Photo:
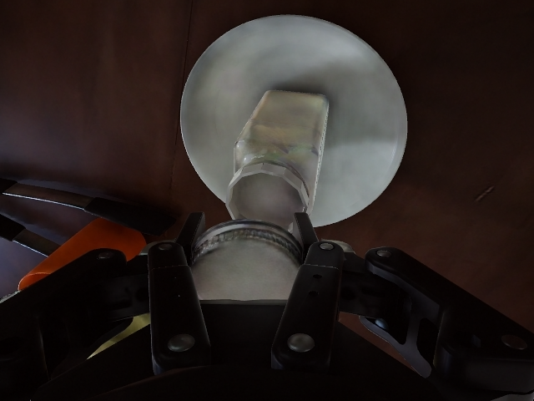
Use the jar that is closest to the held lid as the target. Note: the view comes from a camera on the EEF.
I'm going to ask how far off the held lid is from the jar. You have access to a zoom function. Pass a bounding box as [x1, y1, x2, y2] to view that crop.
[100, 140, 350, 390]
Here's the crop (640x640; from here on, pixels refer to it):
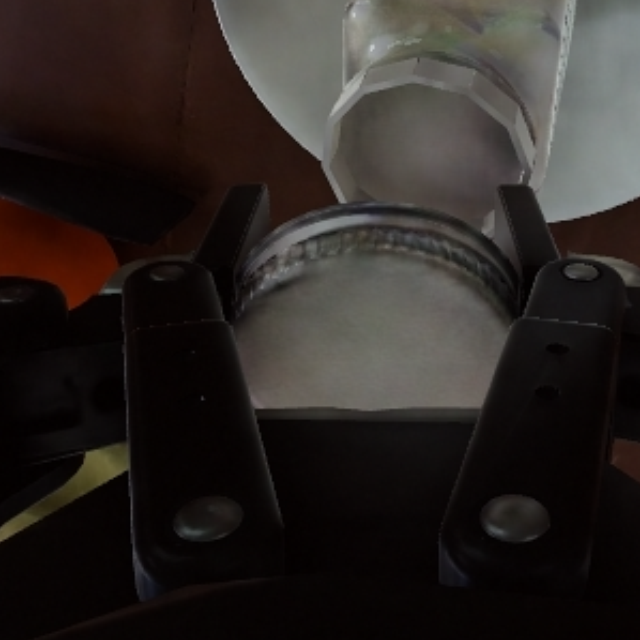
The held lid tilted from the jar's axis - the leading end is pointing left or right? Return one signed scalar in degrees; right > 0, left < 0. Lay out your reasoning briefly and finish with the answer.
Leading end at (378,314)
10 mm back along its center line: (376,363)
If it were straight, that would be at (362,362)
The difference has a component of 13.1 px right
At about 6.99 px/mm, that's 13.1 / 6.99 = 1.9 mm
Its rear end leans asin(1.9 / 10) = 11° that way, so its leading end points left
So: -11
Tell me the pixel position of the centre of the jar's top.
(423,168)
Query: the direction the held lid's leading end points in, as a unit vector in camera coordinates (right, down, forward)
[0.00, -0.57, 0.82]
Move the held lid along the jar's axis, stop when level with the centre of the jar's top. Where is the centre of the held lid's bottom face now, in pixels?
(424,176)
